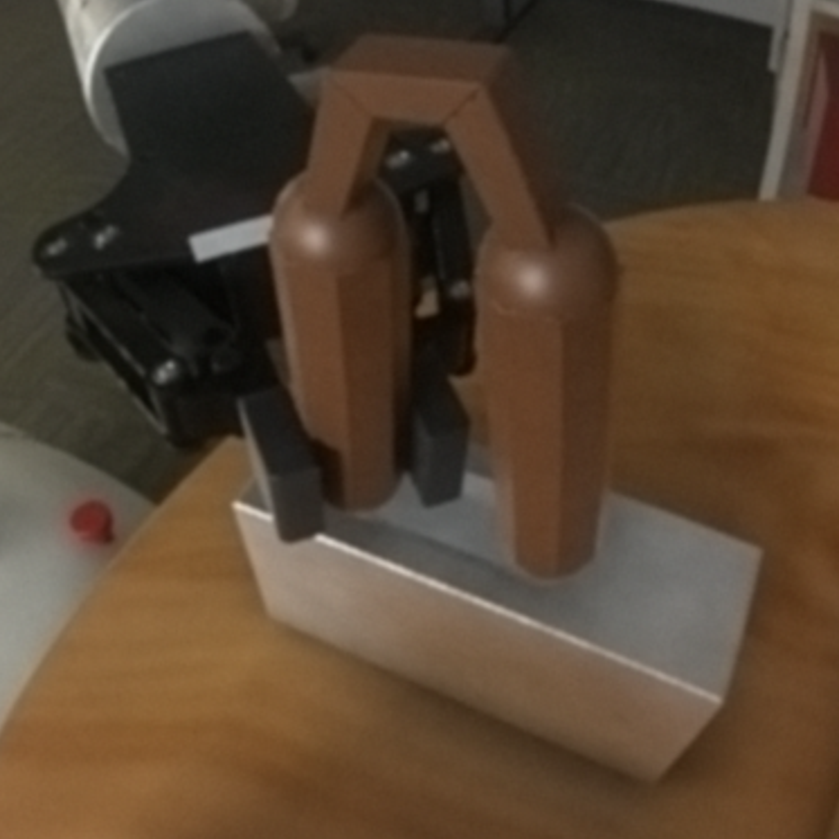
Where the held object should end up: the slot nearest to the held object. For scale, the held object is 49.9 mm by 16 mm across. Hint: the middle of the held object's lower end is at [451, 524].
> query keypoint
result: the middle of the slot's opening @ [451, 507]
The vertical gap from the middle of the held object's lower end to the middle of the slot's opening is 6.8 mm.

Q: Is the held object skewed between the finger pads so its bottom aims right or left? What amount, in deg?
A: right, 3°
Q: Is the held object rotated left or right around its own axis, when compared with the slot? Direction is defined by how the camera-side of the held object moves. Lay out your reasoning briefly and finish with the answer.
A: Across its bottom, its midline runs from [337, 487] to [572, 565]
Matched to the slot, that would run from [339, 484] to [571, 569]
So it's rolled about 2° right
Answer: right
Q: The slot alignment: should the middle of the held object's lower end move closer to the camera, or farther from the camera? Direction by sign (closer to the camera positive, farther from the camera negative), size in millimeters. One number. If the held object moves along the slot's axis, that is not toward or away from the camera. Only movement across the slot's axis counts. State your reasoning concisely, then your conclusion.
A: Bottom at [451, 524], slot at [451, 507]
Gap along the axis ≈ 6.8 mm
Pushed straight in, it lands at [450, 546]
Its miss has a component of 39.2 px closer to the camera
Scale that way ≈ 4.65 px/mm
Offset = 39.2 / 4.65 = 8.4 mm
Answer: -8.4
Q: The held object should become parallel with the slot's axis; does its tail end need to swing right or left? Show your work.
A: Bottom at [451, 524]
50 mm back along its center line: [443, 293]
If it were straight, that would be at [454, 287]
The difference has a component of 11.8 px left
At about 8.2 px/mm, that's 11.8 / 8.2 = 1.4 mm
Its tail end leans asin(1.4 / 50) = 2° that way, so its bottom points right
Answer: right
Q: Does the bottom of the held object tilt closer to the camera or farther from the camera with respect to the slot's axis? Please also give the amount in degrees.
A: farther, 1°
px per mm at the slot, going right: 5.5
